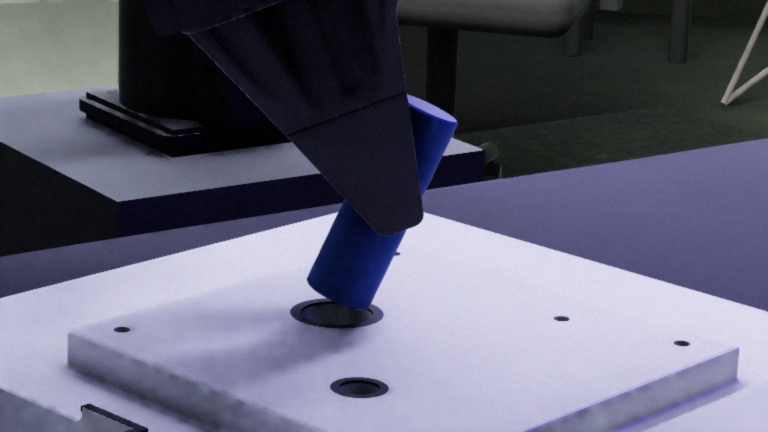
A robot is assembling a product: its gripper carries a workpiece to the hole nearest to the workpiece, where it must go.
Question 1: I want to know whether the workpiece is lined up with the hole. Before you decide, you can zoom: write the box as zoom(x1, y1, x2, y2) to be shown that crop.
zoom(170, 70, 500, 400)
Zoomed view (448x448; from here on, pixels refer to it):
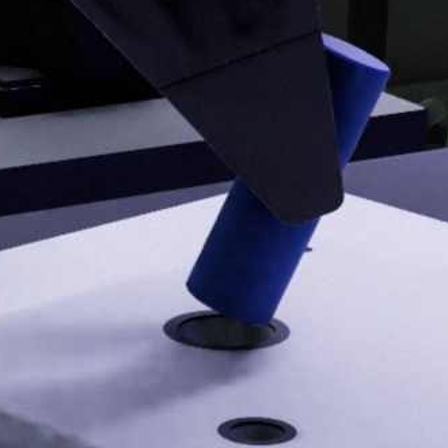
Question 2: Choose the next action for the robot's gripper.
Tilt the workpiece's top 23° to the left and 3° toward the viewer, pivoting on its leading end. Then push it straight in.
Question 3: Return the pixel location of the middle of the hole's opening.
(226, 329)
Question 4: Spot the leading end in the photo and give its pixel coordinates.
(226, 305)
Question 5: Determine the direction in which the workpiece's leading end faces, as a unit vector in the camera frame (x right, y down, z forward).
[-0.43, 0.88, 0.20]
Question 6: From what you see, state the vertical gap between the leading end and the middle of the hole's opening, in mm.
4
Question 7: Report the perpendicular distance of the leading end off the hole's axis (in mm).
0
